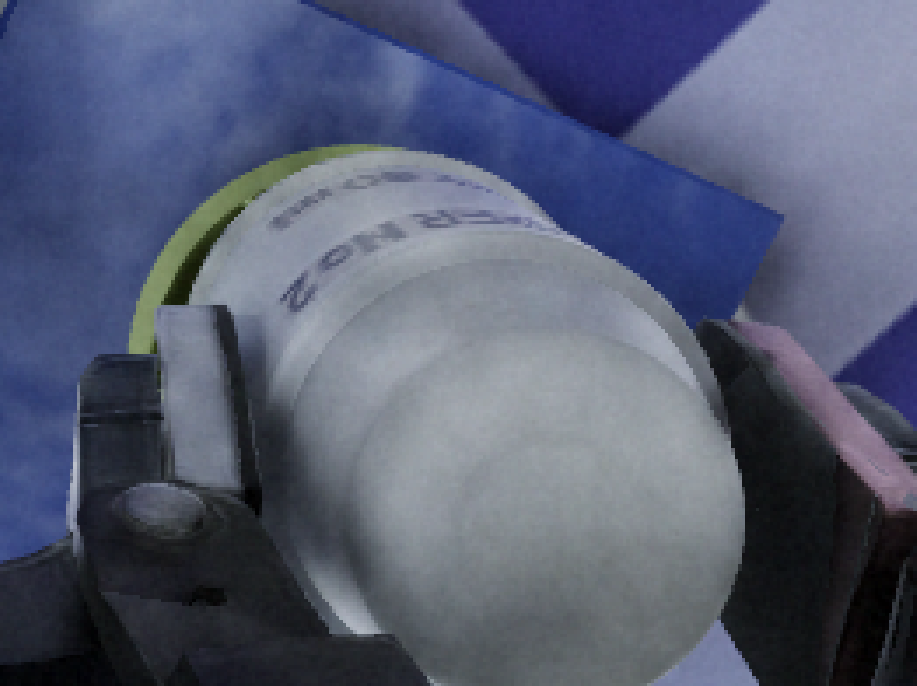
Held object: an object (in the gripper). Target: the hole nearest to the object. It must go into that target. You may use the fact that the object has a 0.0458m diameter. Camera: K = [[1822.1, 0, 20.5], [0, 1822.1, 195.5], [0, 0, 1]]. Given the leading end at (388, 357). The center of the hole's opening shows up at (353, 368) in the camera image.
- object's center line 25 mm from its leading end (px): (432, 403)
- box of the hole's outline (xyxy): [152, 169, 556, 561]
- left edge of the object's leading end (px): (179, 356)
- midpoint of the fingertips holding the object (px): (446, 398)
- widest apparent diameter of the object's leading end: 421 px
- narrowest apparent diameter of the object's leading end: 409 px
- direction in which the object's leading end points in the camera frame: [0.03, -0.09, 1.00]
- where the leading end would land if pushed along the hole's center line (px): (367, 328)
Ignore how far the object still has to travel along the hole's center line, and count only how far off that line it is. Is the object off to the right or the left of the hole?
It's off to the right.
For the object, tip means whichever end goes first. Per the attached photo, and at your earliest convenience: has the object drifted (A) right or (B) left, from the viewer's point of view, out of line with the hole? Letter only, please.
A
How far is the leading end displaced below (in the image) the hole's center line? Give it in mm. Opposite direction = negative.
-4.8
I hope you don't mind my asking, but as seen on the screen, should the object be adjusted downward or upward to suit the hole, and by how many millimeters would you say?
Downward, 4.8 mm
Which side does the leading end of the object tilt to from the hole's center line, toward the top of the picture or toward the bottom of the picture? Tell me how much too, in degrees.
3° down
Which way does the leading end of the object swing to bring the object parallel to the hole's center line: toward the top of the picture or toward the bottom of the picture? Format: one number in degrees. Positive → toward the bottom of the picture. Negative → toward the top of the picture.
-3
